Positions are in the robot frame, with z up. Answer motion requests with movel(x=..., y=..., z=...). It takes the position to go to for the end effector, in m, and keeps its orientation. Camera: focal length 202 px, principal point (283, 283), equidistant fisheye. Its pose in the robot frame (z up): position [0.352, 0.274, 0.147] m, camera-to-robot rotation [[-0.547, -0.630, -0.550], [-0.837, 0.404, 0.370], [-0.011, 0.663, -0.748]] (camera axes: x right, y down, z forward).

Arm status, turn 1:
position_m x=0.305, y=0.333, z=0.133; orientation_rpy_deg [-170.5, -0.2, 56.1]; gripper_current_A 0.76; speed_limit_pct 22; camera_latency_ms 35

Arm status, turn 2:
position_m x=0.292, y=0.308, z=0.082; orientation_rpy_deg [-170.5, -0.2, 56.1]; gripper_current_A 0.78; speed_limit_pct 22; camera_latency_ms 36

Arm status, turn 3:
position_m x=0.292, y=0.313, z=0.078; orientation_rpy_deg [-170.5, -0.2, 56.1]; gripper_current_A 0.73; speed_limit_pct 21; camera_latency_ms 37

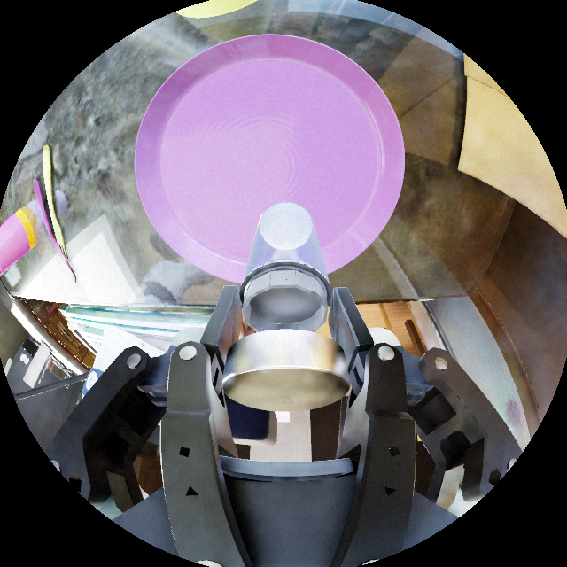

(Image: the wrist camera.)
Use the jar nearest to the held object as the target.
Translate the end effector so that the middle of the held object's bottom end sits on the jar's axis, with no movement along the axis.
movel(x=0.293, y=0.313, z=0.078)

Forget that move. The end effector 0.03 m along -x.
movel(x=0.262, y=0.313, z=0.078)

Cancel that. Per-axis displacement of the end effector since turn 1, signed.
x=-0.013, y=-0.020, z=-0.055

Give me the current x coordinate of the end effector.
0.292 m
